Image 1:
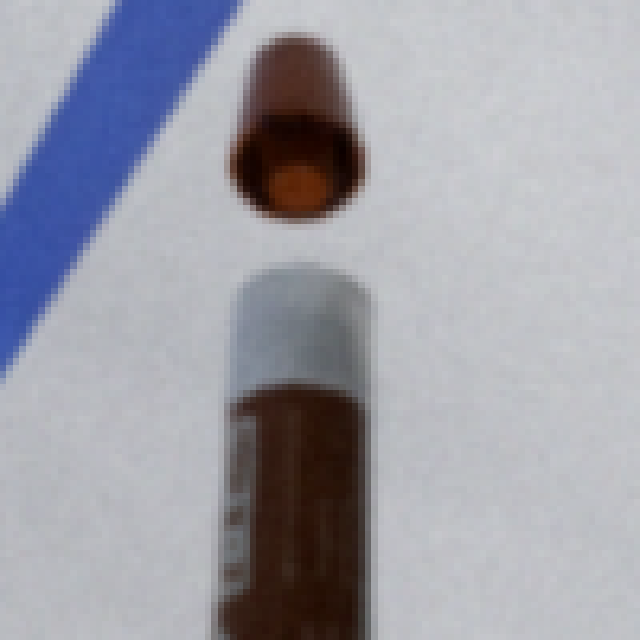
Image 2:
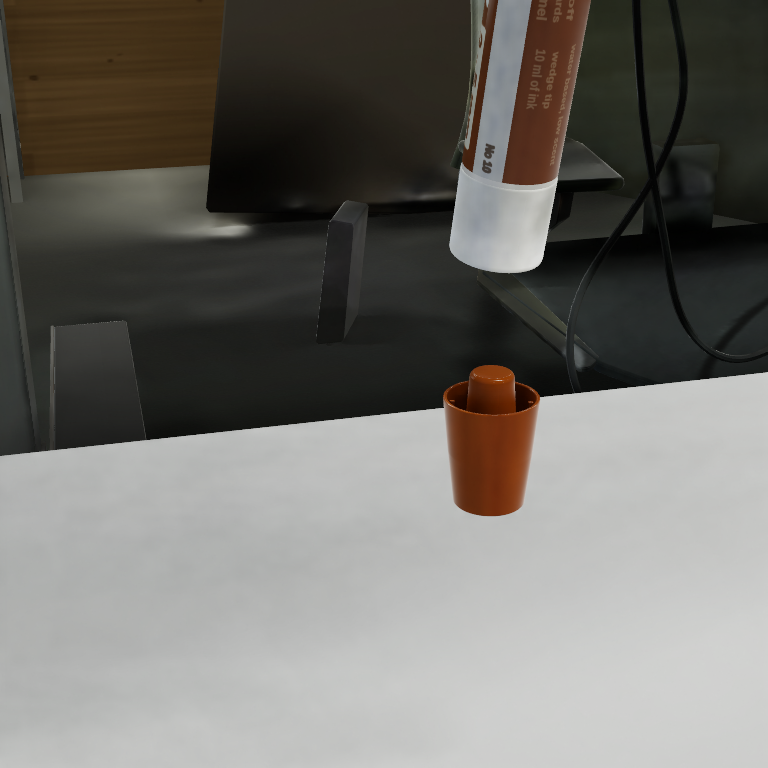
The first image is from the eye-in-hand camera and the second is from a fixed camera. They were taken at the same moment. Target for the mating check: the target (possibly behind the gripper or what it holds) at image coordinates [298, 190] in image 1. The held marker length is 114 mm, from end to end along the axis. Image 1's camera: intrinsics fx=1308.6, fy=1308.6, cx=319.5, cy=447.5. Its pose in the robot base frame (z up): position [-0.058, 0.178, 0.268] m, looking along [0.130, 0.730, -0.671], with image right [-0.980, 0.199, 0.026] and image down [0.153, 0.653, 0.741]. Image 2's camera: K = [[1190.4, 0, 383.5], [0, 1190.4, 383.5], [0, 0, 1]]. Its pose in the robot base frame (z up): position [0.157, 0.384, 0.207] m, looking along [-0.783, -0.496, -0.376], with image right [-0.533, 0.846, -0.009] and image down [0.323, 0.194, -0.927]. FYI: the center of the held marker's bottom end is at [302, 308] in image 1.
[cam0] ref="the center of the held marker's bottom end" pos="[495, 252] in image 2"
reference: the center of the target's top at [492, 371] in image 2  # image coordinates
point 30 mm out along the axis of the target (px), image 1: [302, 341]
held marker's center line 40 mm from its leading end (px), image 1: [293, 602]
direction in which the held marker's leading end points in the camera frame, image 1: [0.02, -0.86, 0.51]
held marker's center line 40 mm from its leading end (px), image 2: [530, 41]
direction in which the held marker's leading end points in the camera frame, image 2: [-0.10, 0.85, 0.52]
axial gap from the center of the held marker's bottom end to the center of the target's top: 24.1 mm
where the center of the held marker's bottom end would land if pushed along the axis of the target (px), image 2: [492, 371]
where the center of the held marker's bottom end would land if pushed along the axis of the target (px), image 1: [299, 190]
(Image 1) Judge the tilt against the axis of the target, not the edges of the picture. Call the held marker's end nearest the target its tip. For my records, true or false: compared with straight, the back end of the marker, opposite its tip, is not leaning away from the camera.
False
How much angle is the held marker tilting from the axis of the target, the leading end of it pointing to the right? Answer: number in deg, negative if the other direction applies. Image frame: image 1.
3
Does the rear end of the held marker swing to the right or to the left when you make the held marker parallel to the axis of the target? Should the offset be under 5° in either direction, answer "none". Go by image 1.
none
